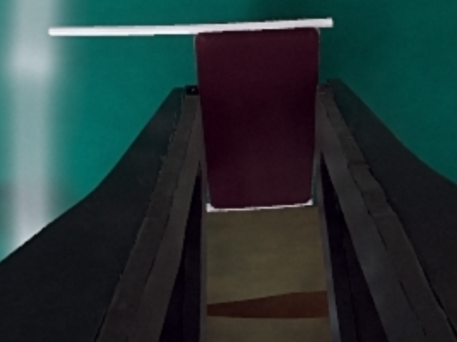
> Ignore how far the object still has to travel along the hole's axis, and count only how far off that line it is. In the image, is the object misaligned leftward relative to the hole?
Yes

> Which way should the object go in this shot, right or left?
It should go right.

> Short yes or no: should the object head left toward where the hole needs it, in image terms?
No

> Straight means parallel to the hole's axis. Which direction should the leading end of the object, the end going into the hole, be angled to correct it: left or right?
left

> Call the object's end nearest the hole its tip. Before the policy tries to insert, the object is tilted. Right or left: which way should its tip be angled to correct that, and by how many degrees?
Left, 4 degrees

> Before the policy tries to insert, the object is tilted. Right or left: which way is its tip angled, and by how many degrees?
Right, 4 degrees

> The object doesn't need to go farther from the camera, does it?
No, it doesn't.

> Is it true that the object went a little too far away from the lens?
Yes
